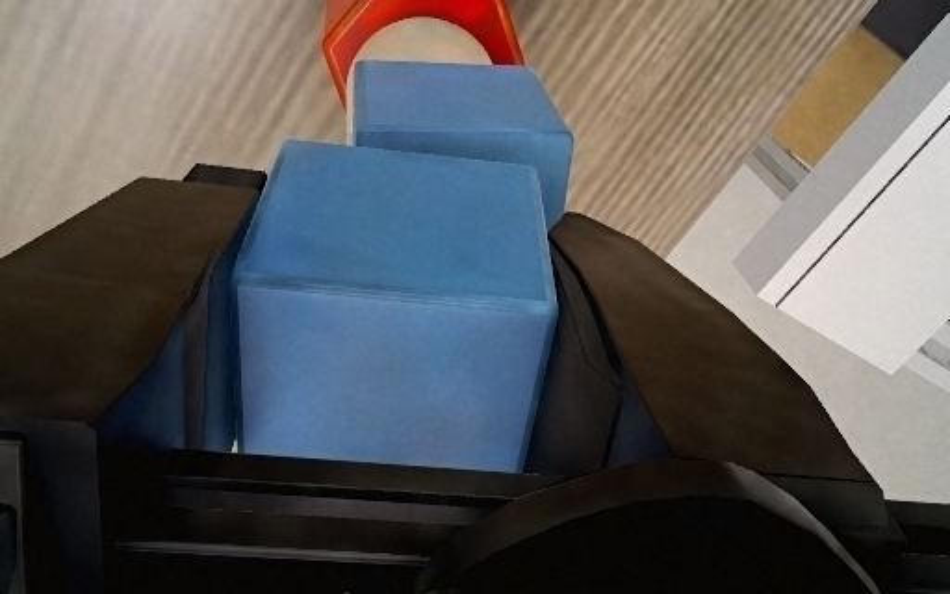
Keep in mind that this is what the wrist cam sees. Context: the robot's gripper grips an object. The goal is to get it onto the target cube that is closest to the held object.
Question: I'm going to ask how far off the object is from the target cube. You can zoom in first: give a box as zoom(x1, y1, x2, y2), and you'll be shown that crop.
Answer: zoom(50, 0, 590, 540)
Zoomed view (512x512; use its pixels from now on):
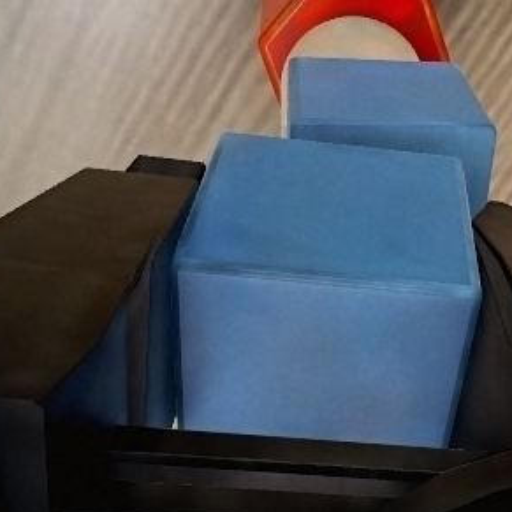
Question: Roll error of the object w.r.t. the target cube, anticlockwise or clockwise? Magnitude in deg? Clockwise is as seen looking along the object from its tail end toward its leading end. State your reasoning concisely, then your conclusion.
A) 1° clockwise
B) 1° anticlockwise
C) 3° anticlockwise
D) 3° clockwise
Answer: Across its leading end, its midline runs from (218, 234) to (444, 257)
Matched to the target cube, that would run from (218, 238) to (445, 253)
So it's rolled about 3° clockwise
Answer: D
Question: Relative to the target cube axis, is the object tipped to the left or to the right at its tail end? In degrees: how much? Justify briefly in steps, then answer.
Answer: Leading end at (332, 245)
20 mm back along its center line: (322, 341)
If it were straight, that would be at (342, 331)
The difference has a component of 21.4 px to the left
At about 8.92 px/mm, that's 21.4 / 8.92 = 2.4 mm
Its tail end leans asin(2.4 / 20) = 7° that way, so its leading end points to the right
Answer: Left, 7°
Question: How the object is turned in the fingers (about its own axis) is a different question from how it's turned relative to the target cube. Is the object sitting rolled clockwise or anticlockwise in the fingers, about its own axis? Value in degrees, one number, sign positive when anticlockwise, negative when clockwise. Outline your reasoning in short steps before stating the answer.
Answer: Across its leading end, its midline runs from (218, 234) to (444, 257)
Square in the fingers, that would run from (218, 232) to (444, 259)
So it's rolled about 1° anticlockwise
Answer: 1
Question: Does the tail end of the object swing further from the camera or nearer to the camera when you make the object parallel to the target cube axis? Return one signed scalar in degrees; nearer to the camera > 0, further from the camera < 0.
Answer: 3
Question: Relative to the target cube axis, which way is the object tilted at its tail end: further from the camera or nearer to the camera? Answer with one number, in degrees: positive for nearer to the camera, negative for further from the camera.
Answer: -3
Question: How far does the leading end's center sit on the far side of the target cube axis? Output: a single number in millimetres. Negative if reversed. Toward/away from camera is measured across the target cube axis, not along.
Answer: -2.3
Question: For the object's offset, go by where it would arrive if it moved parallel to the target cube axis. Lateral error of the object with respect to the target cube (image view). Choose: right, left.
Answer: Left
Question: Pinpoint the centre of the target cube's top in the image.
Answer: (388, 221)
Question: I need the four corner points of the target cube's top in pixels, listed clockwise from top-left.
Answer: (287, 119), (501, 125), (474, 308), (285, 308)
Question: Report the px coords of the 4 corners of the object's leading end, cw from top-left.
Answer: (219, 128), (463, 155), (428, 344), (218, 324)
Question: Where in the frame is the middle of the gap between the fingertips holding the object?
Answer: (325, 278)
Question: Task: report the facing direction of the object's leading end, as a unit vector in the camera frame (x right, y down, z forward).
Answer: [-0.01, -0.57, 0.82]
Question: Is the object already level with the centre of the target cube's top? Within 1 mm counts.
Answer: No
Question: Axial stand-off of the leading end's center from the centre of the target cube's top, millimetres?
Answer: 8.3 mm
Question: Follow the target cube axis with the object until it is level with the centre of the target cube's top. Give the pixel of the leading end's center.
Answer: (329, 217)
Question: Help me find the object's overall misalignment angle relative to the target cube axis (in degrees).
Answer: 7°
